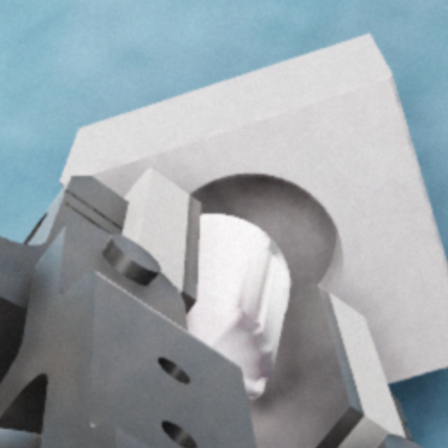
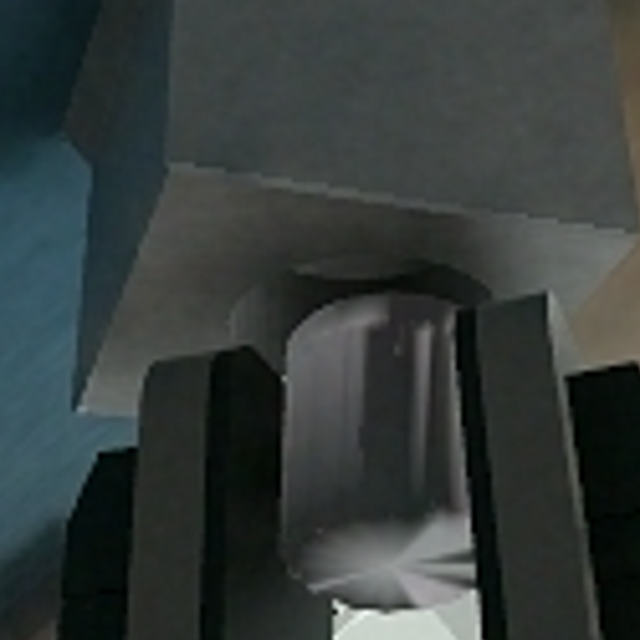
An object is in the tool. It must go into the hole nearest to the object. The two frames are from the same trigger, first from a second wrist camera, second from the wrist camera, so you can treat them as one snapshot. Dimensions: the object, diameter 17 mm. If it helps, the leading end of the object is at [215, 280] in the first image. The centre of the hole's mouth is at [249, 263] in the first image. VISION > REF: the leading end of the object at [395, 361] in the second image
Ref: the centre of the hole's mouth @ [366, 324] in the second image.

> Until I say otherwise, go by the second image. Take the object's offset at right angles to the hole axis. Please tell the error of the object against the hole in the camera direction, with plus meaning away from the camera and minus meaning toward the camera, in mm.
-3.3 mm
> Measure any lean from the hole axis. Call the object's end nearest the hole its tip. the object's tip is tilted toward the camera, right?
no
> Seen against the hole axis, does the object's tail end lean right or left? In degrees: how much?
left, 3 degrees
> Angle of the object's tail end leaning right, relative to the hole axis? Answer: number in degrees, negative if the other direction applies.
-3
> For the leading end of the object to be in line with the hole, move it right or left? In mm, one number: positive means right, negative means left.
-2.2
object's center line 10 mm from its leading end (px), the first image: [206, 324]
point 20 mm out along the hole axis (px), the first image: [253, 324]
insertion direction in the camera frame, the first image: [0.03, -0.34, 0.94]
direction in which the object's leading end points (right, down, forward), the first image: [0.13, -0.48, 0.87]
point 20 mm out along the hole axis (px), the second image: [375, 559]
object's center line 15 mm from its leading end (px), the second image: [391, 529]
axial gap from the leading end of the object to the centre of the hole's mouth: 5.2 mm
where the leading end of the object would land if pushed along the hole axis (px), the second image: [392, 303]
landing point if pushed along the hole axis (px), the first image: [215, 265]
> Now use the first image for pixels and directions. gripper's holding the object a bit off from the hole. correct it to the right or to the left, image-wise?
to the right
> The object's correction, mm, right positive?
4.0 mm
